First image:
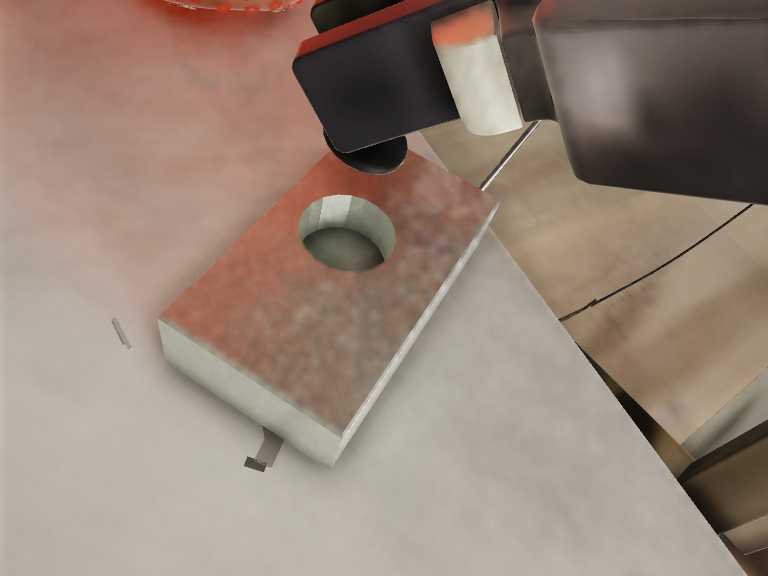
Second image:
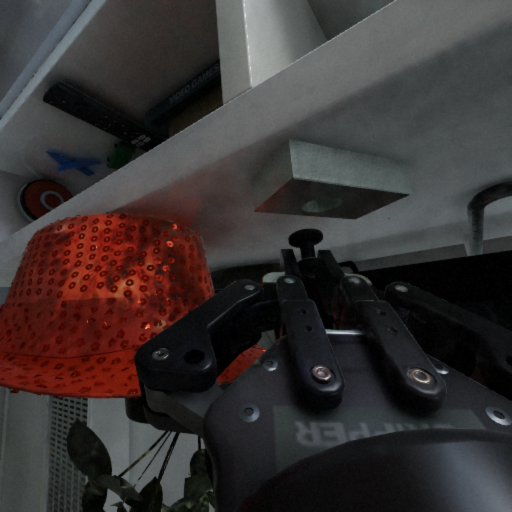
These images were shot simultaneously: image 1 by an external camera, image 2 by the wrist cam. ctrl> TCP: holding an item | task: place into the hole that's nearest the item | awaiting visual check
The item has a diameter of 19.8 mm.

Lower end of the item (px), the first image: [363, 142]
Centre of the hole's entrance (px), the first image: [347, 231]
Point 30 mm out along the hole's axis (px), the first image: [370, 136]
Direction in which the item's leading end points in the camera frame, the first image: [-0.40, 0.51, 0.77]
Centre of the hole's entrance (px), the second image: [321, 205]
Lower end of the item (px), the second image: [305, 236]
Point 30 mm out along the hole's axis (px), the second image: [328, 255]
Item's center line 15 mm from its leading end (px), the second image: [309, 260]
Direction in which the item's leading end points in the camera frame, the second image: [-0.08, -0.92, 0.39]
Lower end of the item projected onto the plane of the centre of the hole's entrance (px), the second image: [301, 207]
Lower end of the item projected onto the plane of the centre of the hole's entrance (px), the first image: [351, 195]
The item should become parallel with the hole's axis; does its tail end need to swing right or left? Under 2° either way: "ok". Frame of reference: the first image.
Left
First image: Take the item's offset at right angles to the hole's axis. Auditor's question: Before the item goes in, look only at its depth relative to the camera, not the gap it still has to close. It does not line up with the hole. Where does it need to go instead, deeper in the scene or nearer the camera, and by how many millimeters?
Nearer the camera, 11.9 mm
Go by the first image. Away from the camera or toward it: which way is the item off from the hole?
away
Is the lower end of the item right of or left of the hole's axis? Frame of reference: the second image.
Left
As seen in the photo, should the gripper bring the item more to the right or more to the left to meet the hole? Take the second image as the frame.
It should bring it more to the right.
